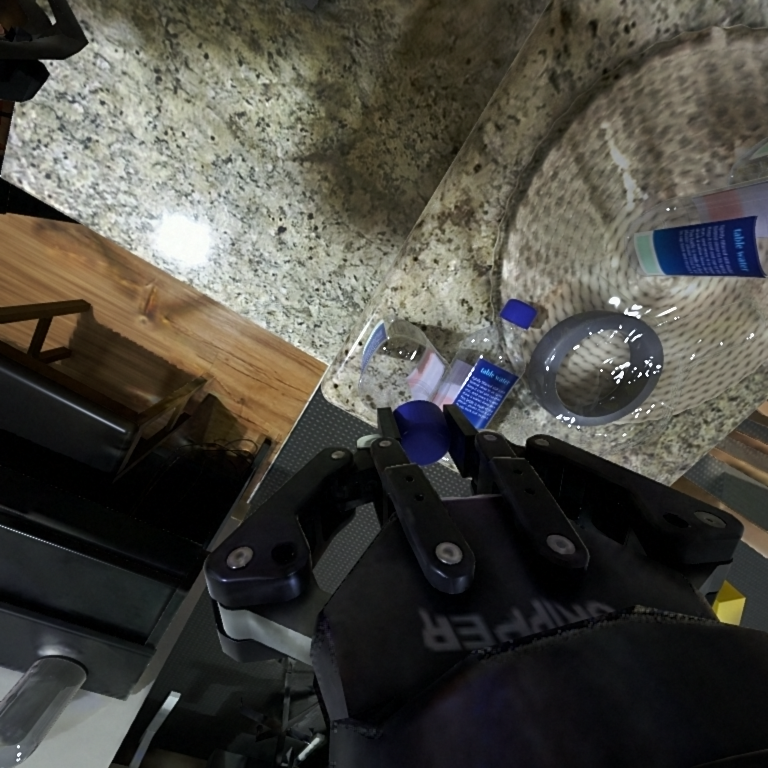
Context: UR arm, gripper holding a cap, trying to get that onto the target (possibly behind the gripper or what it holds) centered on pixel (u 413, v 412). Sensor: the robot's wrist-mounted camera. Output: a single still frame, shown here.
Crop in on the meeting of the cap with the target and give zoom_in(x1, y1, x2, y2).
zoom_in(350, 360, 460, 470)
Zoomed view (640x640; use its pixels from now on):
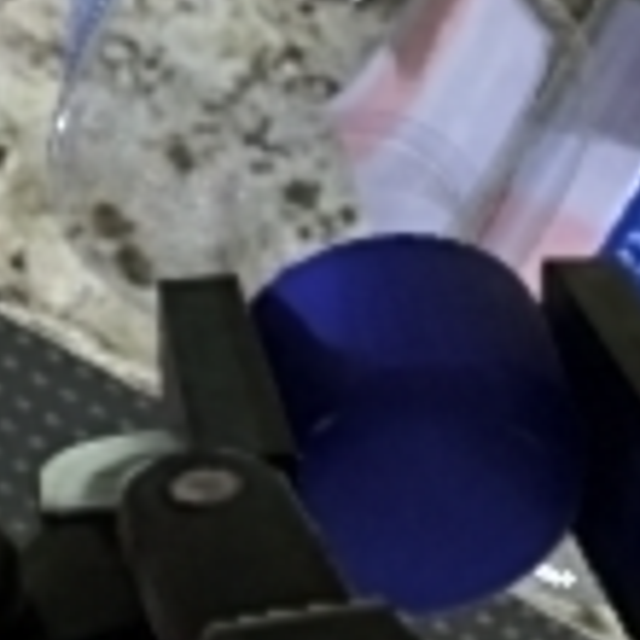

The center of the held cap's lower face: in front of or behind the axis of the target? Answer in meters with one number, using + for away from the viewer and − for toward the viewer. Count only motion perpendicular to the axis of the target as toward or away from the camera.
0.0002

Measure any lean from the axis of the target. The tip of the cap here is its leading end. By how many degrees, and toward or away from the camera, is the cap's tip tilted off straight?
14 degrees, toward the camera.

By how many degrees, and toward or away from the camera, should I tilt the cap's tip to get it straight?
14 degrees, away from the camera.

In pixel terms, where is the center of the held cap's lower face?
(382, 363)

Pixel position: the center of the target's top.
(366, 305)

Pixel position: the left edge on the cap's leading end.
(223, 406)

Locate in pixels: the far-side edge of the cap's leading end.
(414, 477)

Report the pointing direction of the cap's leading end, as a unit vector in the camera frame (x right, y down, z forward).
[-0.10, -0.55, 0.83]

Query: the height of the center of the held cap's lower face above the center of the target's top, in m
0.0123
